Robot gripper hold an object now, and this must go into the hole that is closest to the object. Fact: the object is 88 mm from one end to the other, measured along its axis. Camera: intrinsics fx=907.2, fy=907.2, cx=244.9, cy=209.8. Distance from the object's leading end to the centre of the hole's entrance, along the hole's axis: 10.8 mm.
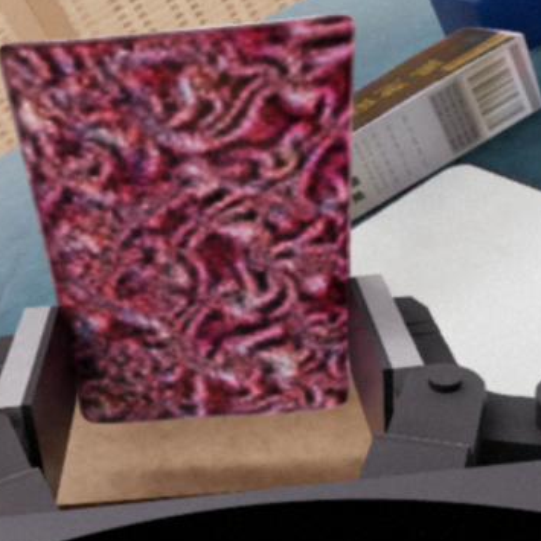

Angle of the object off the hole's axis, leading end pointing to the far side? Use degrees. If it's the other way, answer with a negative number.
1
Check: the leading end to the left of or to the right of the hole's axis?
Right
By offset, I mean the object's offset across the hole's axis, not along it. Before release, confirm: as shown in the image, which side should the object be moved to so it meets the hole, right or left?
Left
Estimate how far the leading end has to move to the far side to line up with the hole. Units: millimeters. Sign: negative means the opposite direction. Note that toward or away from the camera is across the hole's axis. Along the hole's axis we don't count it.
-14.3
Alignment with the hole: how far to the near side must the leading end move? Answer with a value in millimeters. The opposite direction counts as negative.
14.3
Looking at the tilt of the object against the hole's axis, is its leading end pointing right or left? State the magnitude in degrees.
1 degree right
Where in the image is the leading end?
[216, 415]
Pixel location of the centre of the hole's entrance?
[201, 507]
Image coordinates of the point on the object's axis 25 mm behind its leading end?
[207, 327]
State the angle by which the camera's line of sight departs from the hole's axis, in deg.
38
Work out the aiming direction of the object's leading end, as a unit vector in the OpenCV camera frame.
[0.06, 0.82, 0.58]
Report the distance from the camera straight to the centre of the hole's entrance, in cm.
19.5 cm
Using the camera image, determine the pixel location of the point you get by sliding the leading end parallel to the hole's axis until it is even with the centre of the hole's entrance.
[219, 450]
